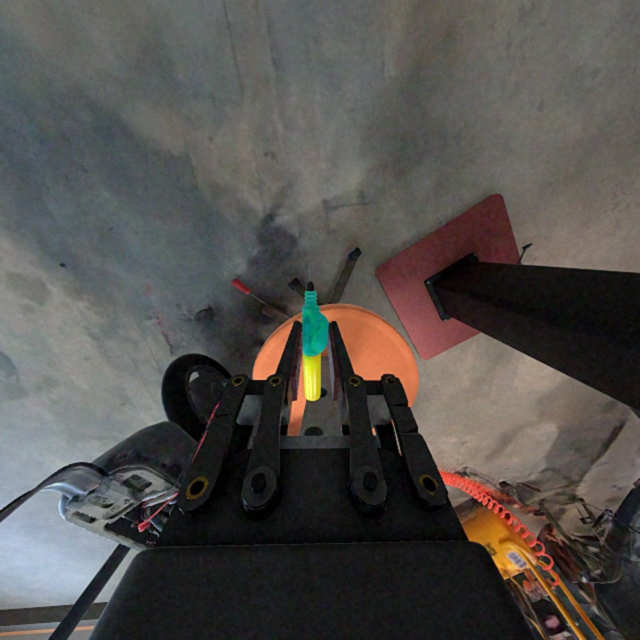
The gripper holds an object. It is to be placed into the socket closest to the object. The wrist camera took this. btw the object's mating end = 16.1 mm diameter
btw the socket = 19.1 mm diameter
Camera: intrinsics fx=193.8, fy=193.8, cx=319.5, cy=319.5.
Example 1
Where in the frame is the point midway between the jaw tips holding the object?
[315, 333]
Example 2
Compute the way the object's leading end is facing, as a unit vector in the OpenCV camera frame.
[0.01, 0.96, 0.27]
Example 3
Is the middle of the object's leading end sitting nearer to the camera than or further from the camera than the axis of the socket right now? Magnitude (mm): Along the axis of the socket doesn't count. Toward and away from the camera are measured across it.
Further, 13 mm
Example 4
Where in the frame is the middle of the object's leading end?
[312, 397]
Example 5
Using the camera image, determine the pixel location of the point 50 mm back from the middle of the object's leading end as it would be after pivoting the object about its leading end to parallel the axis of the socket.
[311, 353]
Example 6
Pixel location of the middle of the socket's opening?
[313, 434]
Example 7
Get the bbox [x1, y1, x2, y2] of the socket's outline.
[304, 426, 323, 443]
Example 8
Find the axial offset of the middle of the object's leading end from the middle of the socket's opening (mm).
35 mm
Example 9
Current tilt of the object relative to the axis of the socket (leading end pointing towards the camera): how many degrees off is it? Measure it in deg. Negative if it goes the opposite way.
4
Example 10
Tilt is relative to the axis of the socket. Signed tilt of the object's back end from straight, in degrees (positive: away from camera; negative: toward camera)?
+4°
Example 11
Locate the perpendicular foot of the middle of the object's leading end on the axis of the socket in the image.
[312, 407]
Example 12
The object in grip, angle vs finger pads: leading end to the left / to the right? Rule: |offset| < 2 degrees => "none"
none
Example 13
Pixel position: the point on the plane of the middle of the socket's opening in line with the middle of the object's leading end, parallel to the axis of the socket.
[313, 424]
